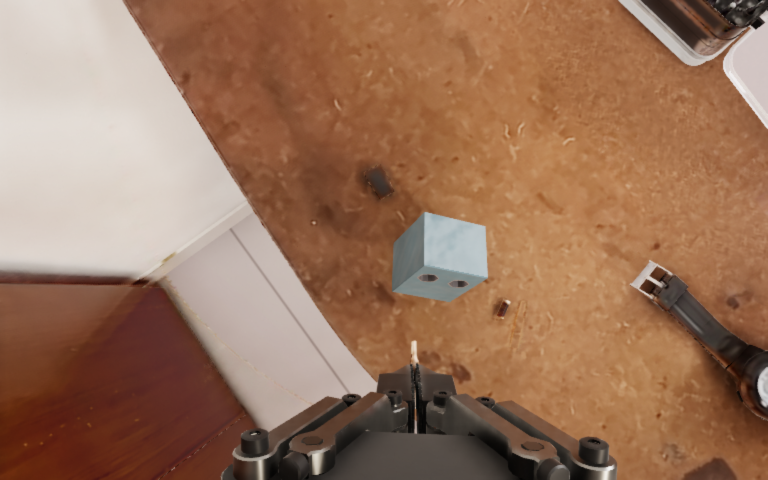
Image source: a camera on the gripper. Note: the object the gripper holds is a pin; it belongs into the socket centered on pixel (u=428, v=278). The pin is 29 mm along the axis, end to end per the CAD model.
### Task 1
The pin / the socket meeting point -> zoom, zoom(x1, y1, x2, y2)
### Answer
zoom(340, 240, 510, 410)
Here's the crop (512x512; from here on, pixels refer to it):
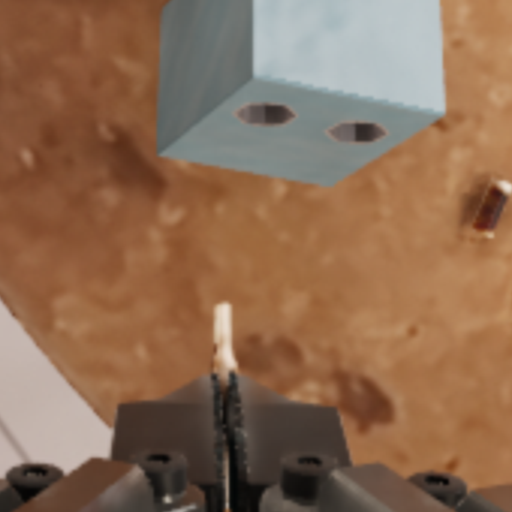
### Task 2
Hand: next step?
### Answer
Move the pin 6.0 mm right and 2.0 mm towards the camera. Then push it straight in.
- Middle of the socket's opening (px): (265, 114)
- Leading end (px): (223, 305)
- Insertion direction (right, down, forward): [0.04, -0.90, 0.44]
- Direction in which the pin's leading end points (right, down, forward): [0.03, -0.91, 0.42]
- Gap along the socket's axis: 30.0 mm
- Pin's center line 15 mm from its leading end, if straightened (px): (221, 406)
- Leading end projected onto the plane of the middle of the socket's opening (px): (226, 118)
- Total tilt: 2°
